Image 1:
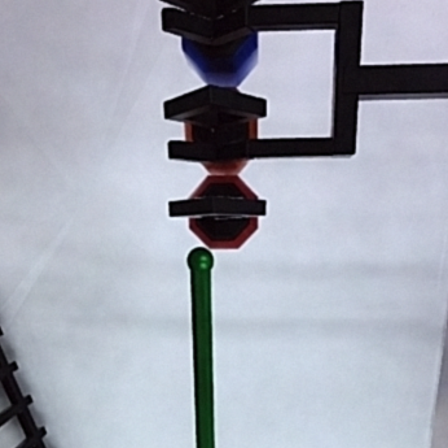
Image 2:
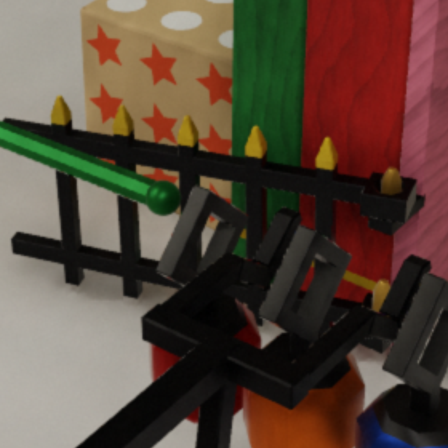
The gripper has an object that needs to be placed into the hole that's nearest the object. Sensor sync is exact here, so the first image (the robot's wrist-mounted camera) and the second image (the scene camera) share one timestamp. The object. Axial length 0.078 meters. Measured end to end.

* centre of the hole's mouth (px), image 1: (215,117)
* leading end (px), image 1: (200,246)
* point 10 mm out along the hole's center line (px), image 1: (216,176)
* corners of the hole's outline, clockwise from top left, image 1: (182,118), (212,109), (247,117), (217,125)
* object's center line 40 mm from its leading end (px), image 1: (205,437)
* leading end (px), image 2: (177,203)
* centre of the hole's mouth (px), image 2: (296,281)
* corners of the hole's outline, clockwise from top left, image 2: (297,245), (320,260), (296,316), (272,303)
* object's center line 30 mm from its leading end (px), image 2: (28,145)
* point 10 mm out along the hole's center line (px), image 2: (236,256)
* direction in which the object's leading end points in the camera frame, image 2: [0.70, 0.30, -0.65]
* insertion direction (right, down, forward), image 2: [0.71, 0.30, -0.64]
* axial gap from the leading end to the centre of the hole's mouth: 22.8 mm
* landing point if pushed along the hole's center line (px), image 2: (310,255)
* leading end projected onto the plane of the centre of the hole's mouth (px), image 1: (195,115)
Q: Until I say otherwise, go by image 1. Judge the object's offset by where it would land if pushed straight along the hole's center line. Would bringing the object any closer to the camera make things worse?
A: Yes
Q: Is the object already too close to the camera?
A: Yes
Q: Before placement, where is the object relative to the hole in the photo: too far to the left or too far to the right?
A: It's too far to the left.
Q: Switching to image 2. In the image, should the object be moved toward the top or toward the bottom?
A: Bottom
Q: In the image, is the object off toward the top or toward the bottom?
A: Top
